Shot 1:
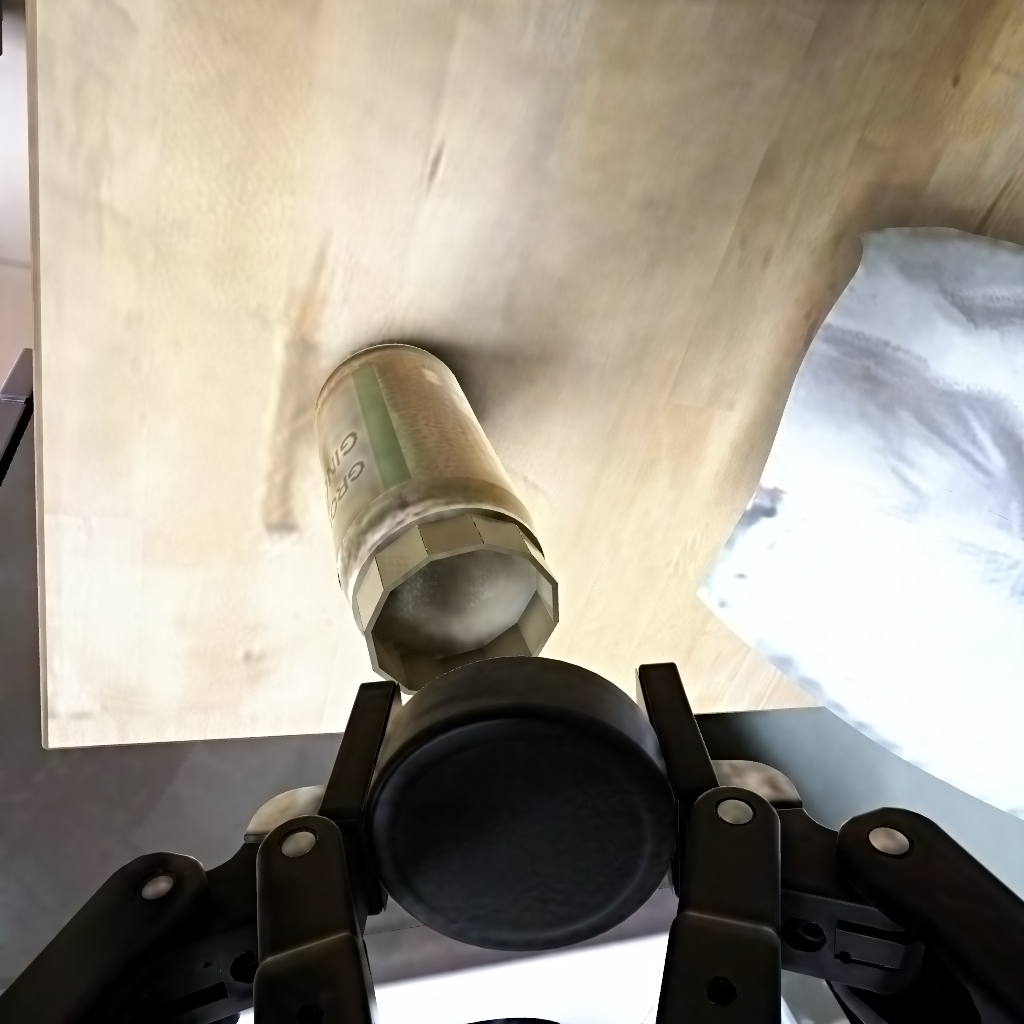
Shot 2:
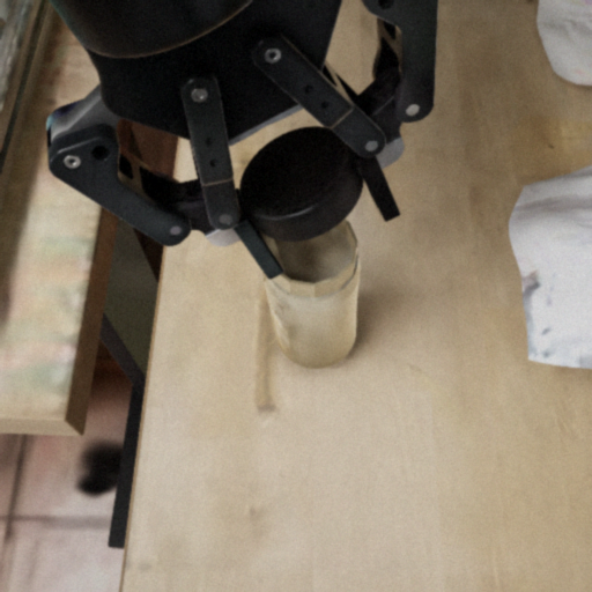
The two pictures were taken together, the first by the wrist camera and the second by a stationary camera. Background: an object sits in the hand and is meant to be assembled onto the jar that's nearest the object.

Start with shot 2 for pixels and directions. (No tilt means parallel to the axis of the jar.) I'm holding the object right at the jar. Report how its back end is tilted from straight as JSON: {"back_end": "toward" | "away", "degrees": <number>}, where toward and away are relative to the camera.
{"back_end": "away", "degrees": 10.0}
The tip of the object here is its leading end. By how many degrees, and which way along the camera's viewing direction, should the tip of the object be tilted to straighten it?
10.0° away from the camera
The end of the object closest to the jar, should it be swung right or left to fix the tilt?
It should be swung left.
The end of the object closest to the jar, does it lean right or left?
It leans right.
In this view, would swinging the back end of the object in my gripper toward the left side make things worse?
Yes
